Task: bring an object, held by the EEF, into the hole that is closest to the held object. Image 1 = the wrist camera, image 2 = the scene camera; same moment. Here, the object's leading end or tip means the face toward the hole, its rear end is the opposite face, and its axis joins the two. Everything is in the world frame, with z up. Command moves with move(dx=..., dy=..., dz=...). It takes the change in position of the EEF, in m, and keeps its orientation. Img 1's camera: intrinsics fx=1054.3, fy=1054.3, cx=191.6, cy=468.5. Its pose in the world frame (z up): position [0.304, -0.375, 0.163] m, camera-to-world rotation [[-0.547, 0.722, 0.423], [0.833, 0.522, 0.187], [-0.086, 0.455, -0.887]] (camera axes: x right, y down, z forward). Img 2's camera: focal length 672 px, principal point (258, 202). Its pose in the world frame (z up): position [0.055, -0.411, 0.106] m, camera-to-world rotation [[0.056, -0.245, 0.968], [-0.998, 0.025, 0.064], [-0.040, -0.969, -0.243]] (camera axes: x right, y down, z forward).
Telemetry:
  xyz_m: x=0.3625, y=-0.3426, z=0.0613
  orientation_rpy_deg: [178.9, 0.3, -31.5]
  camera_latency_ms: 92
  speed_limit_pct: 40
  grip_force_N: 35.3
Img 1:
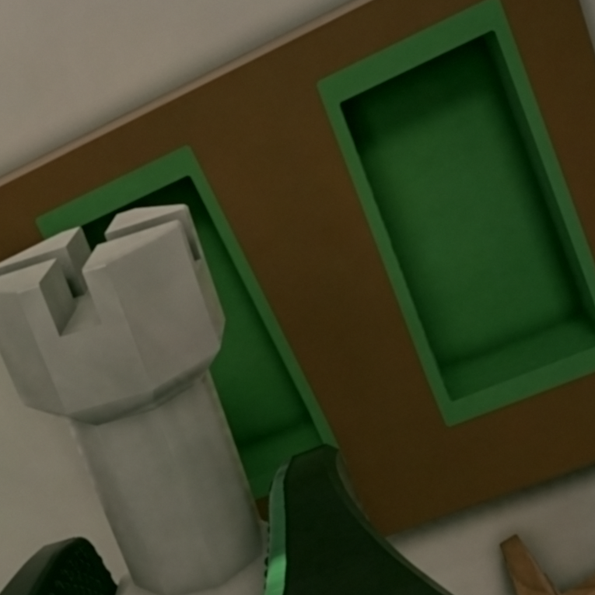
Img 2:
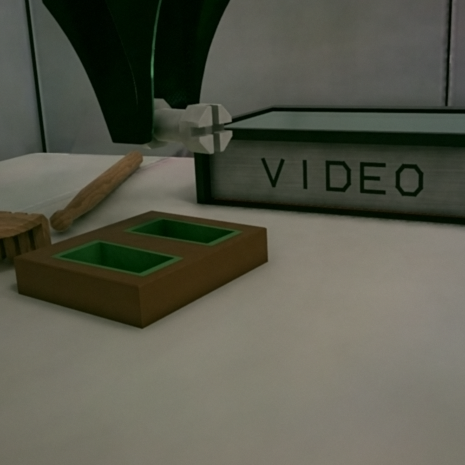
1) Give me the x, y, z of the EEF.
x=0.3625, y=-0.3426, z=0.0613
